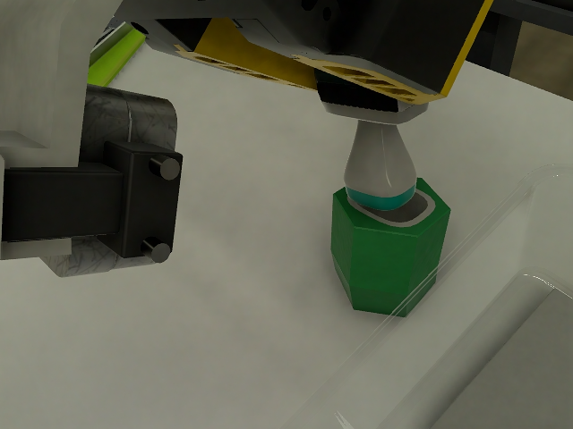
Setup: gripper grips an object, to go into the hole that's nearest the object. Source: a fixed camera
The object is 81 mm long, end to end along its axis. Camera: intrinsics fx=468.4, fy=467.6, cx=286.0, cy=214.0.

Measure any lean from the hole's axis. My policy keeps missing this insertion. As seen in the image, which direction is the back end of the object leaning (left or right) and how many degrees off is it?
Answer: Left, 9 degrees

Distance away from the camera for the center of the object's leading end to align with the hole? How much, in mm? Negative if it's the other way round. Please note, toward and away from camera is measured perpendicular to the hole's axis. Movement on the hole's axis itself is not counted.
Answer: +3.6

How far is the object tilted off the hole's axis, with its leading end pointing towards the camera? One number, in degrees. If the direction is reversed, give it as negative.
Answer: +5

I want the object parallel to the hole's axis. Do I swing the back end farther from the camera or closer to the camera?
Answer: Closer
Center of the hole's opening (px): [390, 200]
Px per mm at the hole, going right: 2.4
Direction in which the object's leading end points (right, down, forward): [0.15, 0.85, 0.50]
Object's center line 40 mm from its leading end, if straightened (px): [391, 110]
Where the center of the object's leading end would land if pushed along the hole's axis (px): [380, 204]
